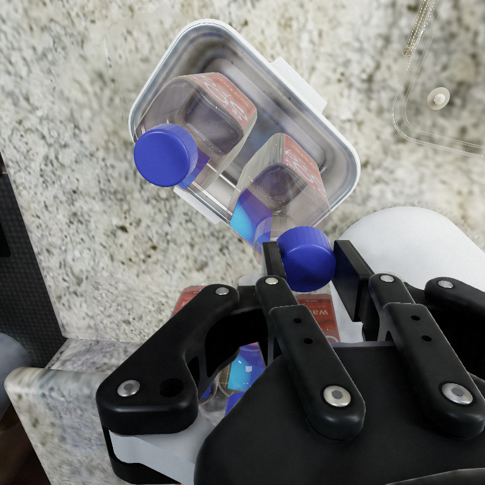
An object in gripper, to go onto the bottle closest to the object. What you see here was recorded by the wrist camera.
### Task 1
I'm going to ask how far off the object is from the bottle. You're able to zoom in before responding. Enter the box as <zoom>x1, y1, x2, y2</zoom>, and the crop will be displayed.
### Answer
<zoom>210, 140, 400, 330</zoom>
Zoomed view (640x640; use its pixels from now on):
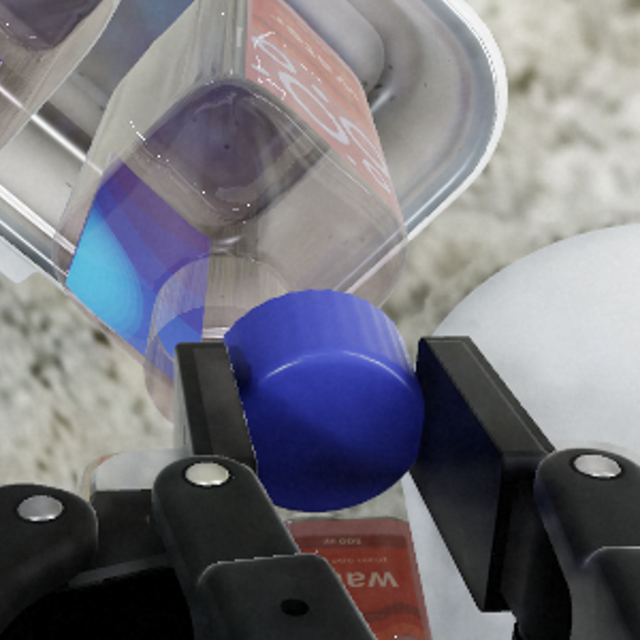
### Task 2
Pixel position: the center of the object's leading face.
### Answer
(307,374)
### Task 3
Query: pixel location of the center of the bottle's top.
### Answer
(219,373)
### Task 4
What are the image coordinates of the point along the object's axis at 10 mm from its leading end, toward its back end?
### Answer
(318,411)
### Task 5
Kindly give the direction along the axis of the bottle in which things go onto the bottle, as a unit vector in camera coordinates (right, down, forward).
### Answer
[0.11, -0.46, 0.88]
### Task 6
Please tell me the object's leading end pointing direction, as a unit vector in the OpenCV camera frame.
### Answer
[-0.01, -0.54, 0.84]
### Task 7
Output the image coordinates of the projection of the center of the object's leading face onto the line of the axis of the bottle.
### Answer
(217,404)
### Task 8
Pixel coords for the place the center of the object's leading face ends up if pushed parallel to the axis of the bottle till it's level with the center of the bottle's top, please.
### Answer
(305,344)
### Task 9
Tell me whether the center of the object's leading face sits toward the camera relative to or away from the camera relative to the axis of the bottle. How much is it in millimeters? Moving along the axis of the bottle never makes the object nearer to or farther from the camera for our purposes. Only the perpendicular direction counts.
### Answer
Toward, 5 mm
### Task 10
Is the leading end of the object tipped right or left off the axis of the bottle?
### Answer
Left
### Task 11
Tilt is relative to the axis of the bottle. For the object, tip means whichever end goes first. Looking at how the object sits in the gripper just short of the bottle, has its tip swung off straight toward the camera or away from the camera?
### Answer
Its tip has swung 6° toward the camera.
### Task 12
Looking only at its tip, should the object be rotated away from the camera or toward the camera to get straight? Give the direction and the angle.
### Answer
Away from the camera, 6°
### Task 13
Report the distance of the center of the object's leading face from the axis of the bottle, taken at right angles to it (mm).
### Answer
15 mm
